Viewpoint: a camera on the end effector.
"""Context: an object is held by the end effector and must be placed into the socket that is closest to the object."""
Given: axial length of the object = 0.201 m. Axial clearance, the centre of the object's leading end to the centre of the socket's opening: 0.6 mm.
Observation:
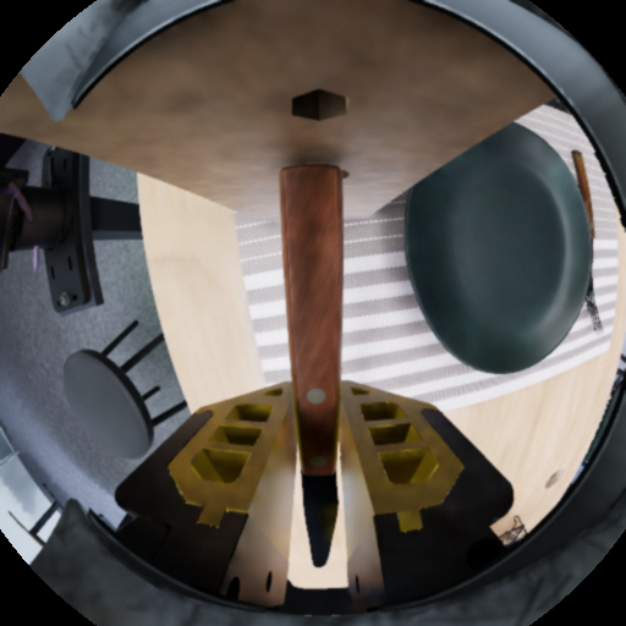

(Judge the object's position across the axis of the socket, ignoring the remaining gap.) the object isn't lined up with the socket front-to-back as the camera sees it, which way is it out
forward, toward the camera
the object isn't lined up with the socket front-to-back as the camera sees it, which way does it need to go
back, away from the camera
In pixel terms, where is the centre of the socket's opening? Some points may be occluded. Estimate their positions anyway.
[320, 175]
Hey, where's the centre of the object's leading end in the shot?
[310, 164]
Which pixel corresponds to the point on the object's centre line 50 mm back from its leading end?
[315, 348]
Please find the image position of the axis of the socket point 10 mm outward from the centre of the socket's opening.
[321, 206]
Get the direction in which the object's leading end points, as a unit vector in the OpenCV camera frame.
[-0.03, -0.97, -0.23]
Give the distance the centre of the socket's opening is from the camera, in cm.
8.4 cm
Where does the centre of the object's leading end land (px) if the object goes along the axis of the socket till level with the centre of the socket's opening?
[310, 162]
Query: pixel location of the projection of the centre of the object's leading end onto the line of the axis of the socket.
[320, 177]
